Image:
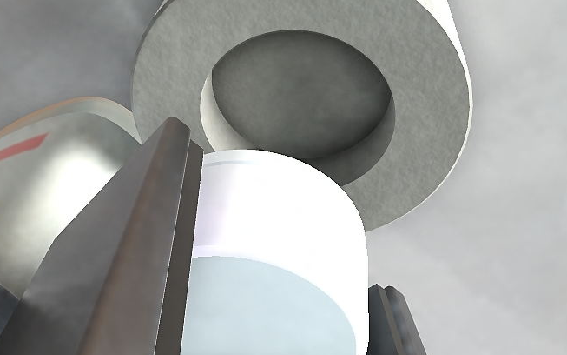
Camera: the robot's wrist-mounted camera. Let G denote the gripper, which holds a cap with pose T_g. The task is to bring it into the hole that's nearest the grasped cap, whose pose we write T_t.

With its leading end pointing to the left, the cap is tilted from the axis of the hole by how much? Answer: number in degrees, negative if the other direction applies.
0
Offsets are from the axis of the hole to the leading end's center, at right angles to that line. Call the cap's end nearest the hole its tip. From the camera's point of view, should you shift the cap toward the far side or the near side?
The near side
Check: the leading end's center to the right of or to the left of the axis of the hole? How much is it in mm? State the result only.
Left, 4 mm
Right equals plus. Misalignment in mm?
-4 mm
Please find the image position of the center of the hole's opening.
(296, 118)
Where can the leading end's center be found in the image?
(252, 239)
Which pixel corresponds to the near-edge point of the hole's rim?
(311, 31)
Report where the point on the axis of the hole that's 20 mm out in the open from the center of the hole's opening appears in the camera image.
(287, 182)
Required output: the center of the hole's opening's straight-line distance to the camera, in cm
12.7 cm
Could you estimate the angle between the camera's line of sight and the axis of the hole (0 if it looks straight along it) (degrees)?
34 deg
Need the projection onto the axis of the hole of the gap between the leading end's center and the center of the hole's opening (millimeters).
28 mm
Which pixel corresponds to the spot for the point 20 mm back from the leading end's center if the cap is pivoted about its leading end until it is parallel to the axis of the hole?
(234, 341)
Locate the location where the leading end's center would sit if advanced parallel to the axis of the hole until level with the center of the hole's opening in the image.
(271, 139)
